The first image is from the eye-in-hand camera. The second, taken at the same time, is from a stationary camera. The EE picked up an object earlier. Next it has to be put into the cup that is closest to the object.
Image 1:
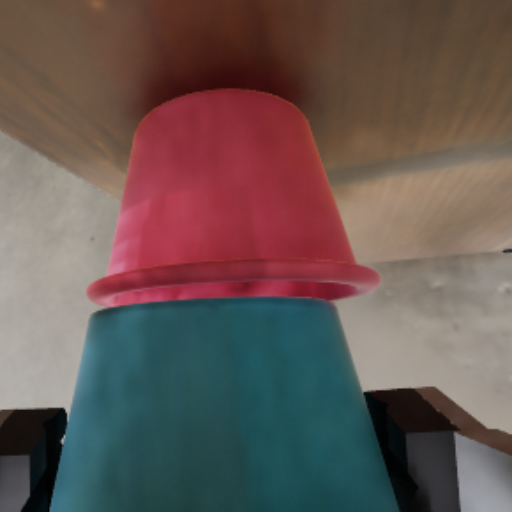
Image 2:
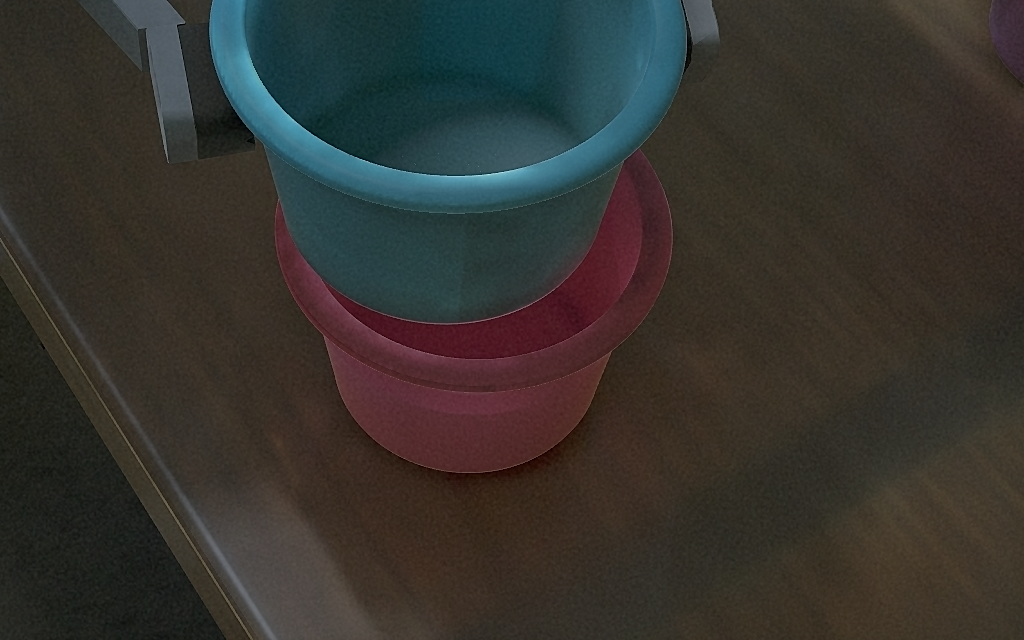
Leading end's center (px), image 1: (212, 309)
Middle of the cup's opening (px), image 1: (231, 299)
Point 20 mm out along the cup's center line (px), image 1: (237, 391)
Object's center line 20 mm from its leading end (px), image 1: (217, 407)
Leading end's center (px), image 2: (442, 196)
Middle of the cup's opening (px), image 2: (474, 217)
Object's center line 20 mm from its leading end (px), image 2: (445, 122)
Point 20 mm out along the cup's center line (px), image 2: (478, 144)
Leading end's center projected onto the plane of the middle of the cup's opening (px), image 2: (442, 204)
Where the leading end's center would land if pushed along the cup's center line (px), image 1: (212, 298)

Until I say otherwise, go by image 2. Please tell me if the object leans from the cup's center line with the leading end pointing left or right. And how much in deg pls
0 degrees

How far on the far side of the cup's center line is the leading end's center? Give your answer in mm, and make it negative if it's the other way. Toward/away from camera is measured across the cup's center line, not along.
3

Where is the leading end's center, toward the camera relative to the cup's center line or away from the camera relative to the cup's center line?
Away
